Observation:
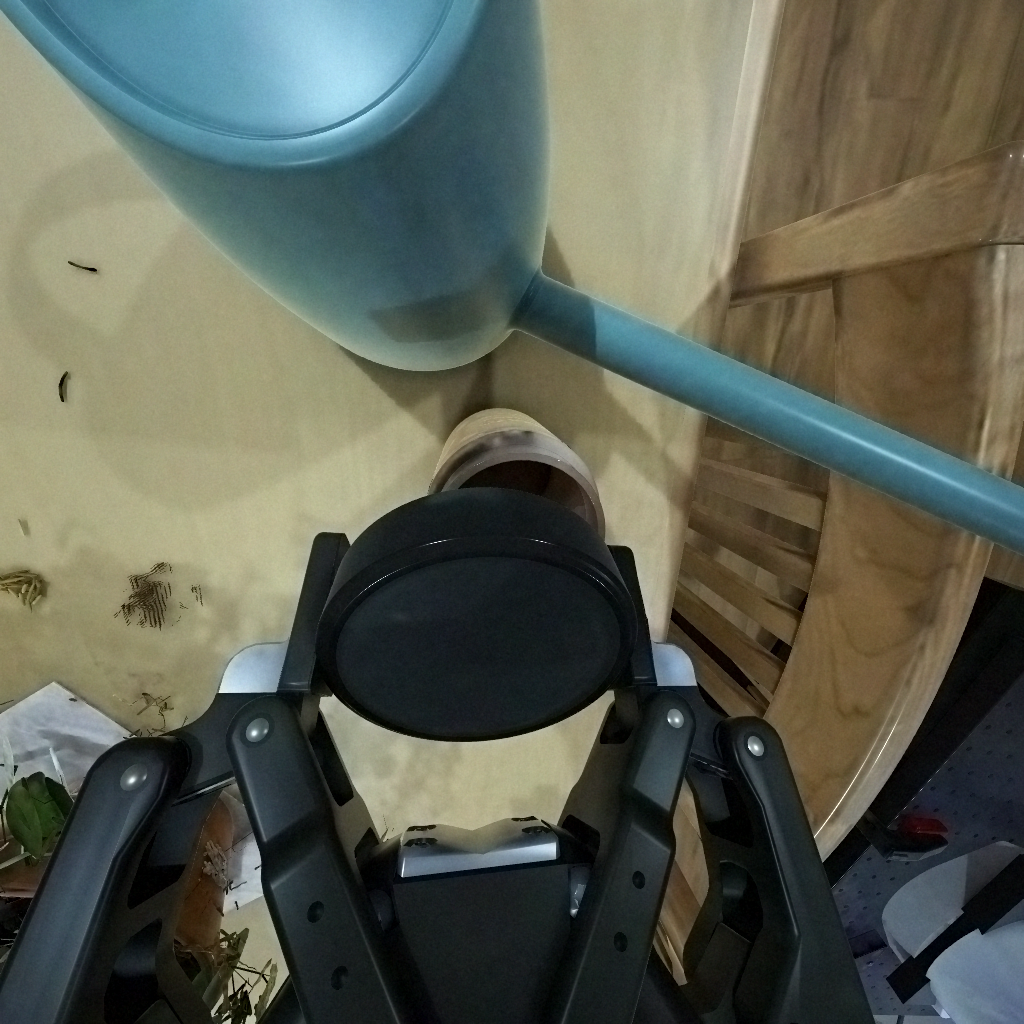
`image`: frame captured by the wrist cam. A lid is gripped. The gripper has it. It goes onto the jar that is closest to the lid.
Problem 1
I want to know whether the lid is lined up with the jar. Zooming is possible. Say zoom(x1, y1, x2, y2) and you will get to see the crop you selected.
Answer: zoom(170, 290, 700, 820)
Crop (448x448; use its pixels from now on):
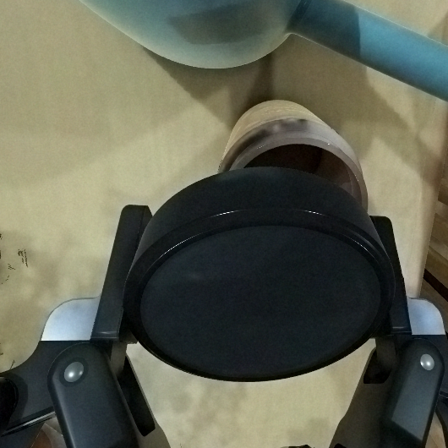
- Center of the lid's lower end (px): (262, 267)
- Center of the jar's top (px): (295, 210)
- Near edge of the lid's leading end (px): (240, 167)
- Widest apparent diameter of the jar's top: 149 px
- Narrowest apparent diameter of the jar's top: 136 px
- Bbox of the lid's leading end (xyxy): [139, 166, 377, 336]
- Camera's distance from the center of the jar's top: 14.6 cm
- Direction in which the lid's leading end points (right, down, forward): [-0.10, -0.55, 0.83]
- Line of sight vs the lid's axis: 47.1 degrees
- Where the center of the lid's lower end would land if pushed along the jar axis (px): (260, 212)
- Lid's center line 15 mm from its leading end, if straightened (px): (264, 298)
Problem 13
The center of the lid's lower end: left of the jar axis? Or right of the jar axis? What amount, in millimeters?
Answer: Left, 15 mm
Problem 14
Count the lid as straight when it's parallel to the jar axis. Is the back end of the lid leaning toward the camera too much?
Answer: No
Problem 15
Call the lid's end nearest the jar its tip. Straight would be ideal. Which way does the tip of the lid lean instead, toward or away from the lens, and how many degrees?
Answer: Toward the lens, 13.6°
